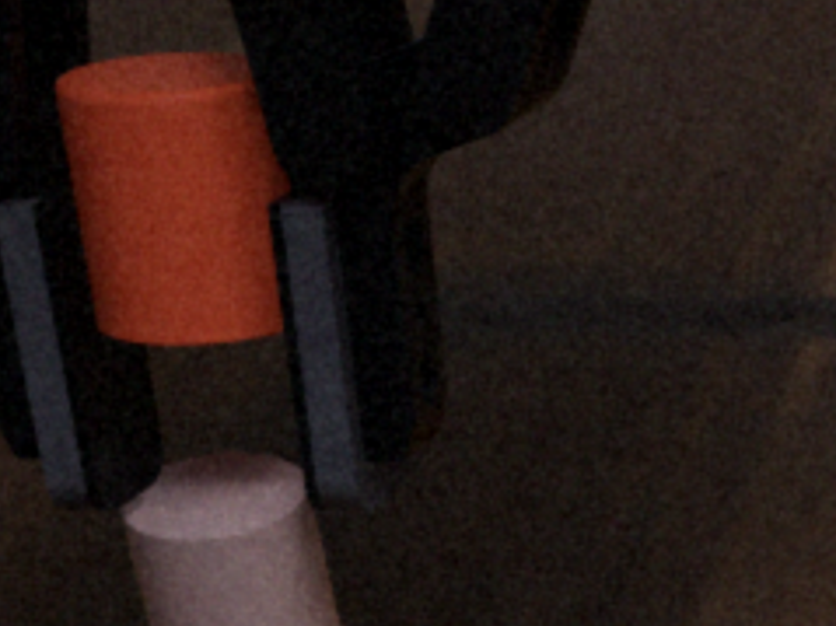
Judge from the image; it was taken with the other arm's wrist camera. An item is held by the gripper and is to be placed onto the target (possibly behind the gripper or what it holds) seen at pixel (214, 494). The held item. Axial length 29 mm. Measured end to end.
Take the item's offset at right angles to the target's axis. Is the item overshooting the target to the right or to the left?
right

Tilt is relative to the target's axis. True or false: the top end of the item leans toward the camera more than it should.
False

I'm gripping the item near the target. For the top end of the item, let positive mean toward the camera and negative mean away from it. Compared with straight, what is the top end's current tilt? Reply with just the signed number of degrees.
-9

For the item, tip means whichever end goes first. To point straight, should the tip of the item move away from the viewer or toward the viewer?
away

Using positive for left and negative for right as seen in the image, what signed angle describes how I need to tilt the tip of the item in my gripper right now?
-3°

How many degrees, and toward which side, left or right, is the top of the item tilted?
3 degrees, right
